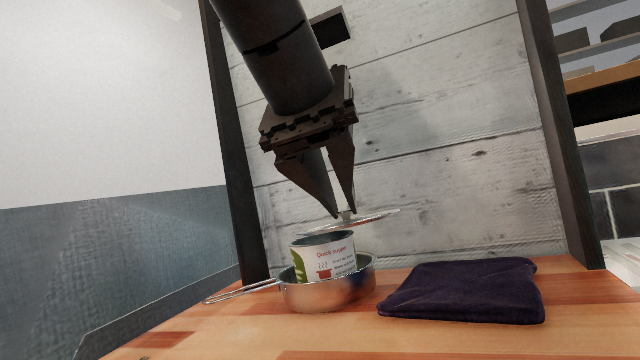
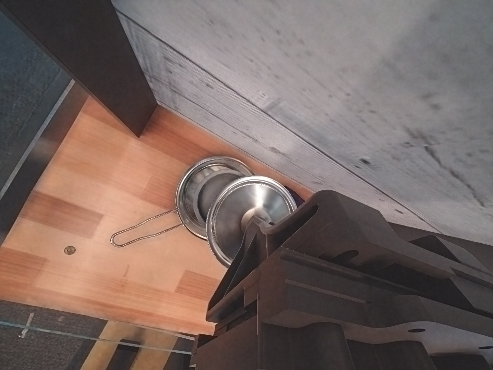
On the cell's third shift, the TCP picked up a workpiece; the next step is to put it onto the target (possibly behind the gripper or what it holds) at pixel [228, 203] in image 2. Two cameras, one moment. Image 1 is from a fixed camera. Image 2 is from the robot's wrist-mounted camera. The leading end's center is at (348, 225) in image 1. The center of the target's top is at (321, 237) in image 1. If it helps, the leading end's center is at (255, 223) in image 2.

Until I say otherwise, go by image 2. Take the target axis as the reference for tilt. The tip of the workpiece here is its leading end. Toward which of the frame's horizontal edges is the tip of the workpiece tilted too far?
Toward the bottom edge
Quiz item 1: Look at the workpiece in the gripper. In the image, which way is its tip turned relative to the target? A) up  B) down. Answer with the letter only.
B
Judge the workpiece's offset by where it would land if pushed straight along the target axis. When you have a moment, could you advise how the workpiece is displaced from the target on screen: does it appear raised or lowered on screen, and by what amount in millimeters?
Lowered, 20.6 mm
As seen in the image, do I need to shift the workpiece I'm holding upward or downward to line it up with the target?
upward
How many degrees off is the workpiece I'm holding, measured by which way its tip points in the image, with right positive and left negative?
2°
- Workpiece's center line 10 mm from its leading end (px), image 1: (345, 214)
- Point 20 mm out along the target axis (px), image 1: (317, 216)
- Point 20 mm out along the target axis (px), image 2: (233, 206)
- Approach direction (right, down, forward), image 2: [-0.30, -0.05, 0.95]
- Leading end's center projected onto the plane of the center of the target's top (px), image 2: (252, 221)
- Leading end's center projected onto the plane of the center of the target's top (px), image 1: (350, 234)
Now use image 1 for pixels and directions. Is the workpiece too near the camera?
Yes
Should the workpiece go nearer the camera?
No
